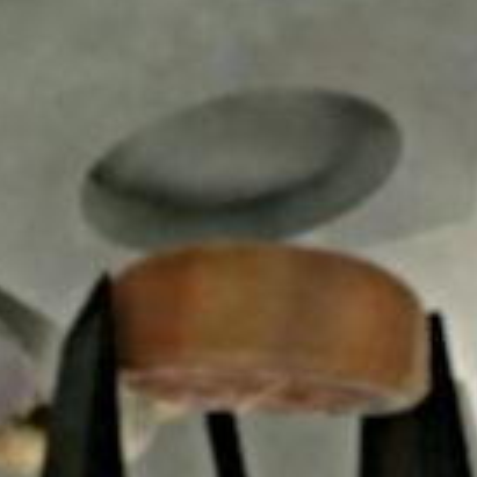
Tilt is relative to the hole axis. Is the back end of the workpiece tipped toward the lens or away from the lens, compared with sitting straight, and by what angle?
Away from the lens, 3.2°

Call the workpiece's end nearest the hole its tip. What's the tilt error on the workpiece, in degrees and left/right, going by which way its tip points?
15.4° right
